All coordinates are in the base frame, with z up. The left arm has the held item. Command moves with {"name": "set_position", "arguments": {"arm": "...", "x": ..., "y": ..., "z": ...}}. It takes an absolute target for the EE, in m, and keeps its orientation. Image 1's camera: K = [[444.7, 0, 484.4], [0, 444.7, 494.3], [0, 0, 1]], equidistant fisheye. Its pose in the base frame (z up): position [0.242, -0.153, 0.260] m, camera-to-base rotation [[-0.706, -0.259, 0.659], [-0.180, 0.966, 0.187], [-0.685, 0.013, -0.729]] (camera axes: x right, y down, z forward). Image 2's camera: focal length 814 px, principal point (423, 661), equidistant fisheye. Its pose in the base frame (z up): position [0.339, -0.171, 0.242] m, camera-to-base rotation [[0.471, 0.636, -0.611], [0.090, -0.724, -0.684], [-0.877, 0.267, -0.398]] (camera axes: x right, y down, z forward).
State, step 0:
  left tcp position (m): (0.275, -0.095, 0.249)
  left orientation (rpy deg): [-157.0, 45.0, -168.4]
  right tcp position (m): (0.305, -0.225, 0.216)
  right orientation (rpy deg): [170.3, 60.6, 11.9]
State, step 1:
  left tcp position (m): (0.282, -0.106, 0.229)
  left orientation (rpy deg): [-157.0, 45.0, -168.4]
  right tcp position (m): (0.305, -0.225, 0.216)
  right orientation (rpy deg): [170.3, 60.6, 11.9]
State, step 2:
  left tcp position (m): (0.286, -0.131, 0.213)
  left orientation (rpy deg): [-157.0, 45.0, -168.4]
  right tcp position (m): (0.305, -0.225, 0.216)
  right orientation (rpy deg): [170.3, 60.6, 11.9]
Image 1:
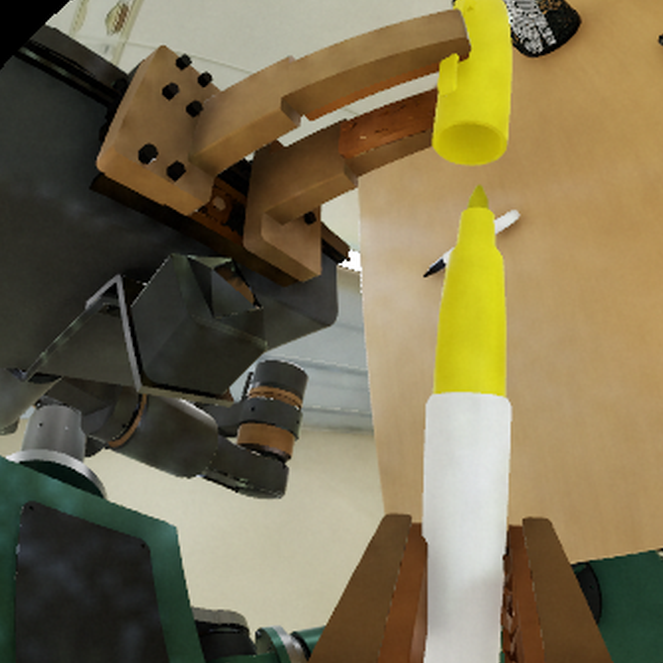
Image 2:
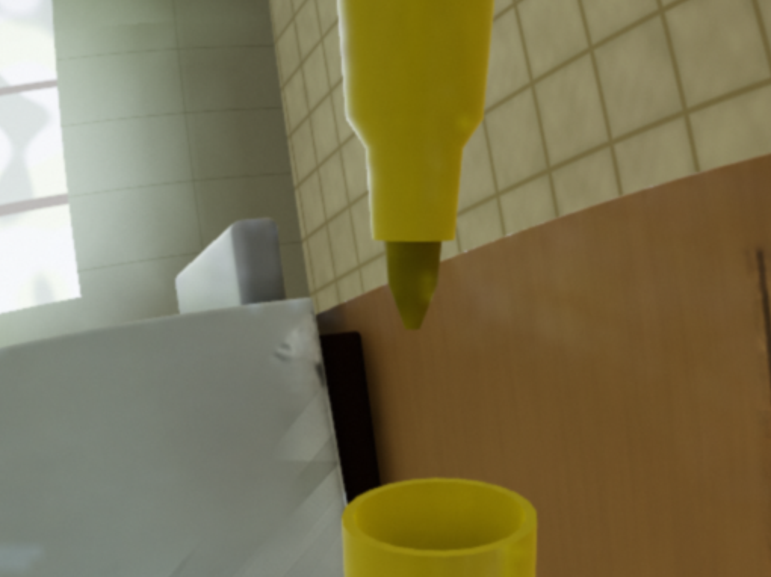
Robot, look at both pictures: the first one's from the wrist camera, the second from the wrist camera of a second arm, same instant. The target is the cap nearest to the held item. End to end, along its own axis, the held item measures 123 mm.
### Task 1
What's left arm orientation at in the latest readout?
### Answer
[-157.0, 45.0, -168.4]

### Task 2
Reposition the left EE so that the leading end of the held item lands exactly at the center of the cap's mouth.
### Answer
{"name": "set_position", "arguments": {"arm": "left", "x": 0.292, "y": -0.142, "z": 0.213}}
